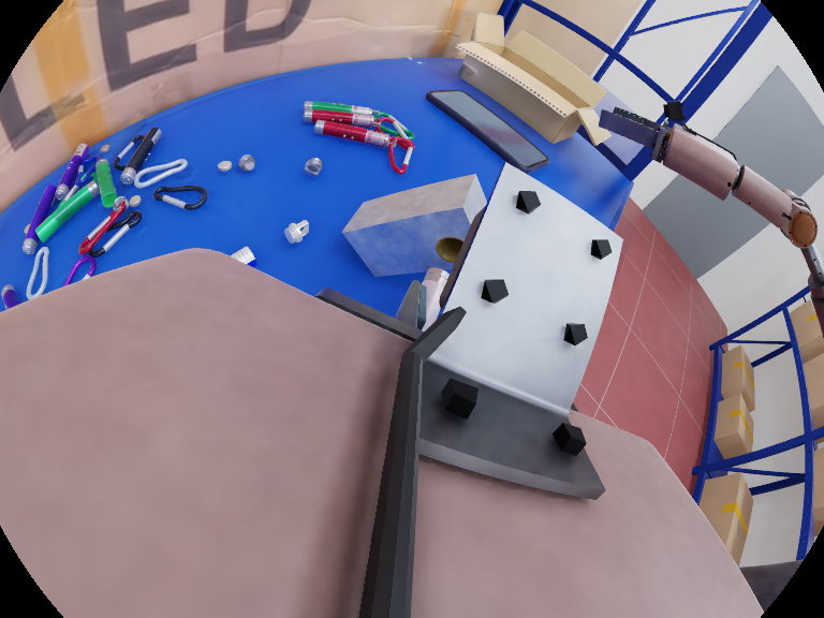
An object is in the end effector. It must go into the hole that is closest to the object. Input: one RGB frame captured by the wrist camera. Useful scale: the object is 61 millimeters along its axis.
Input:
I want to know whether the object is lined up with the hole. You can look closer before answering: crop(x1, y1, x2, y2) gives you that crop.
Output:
crop(390, 220, 500, 330)
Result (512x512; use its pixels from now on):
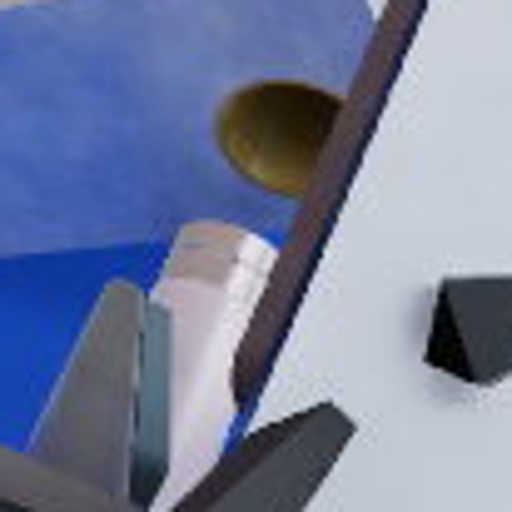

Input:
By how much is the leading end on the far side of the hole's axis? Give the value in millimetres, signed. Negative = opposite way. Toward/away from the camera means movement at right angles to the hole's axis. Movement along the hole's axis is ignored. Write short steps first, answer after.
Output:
Leading end at (235, 241), hole at (297, 141)
Gap along the axis ≈ 7.5 mm
Pushed straight in, it lands at (254, 193)
Its miss has a component of 63.3 px to the far side
Scale that way ≈ 6.33 px/mm
Offset = 63.3 / 6.33 = 10.0 mm
So: 10.0

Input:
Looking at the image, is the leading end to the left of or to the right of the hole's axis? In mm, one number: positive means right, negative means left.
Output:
-2.4

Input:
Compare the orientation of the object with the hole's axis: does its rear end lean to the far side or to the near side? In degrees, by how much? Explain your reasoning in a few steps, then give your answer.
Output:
If it were straight, the object would be seen about 50° from end-on
It's seen about 63° from end-on
Its rear end leans 63 - 50 = 13° to the far side, so its leading end points to the near side
So: Far side, 13°
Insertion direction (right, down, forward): [0.33, -0.78, 0.53]
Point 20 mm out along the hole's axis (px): (246, 279)
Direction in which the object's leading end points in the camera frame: [0.38, -0.87, 0.33]
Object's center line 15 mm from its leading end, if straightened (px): (195, 347)
